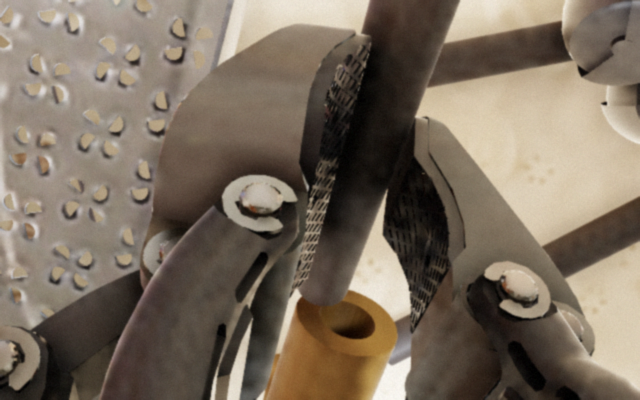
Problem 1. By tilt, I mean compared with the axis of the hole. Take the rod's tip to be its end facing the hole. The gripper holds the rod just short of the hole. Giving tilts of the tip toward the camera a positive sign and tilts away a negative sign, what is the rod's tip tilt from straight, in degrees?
-22°
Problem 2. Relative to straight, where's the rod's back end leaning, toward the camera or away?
It's leaning toward the camera.
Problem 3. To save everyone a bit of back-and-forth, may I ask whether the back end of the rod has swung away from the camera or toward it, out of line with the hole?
Toward
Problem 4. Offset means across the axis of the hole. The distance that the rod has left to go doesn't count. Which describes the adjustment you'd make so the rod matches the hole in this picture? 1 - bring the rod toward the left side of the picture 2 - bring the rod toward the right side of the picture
2
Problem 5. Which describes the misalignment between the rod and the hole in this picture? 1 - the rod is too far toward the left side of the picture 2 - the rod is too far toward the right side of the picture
1
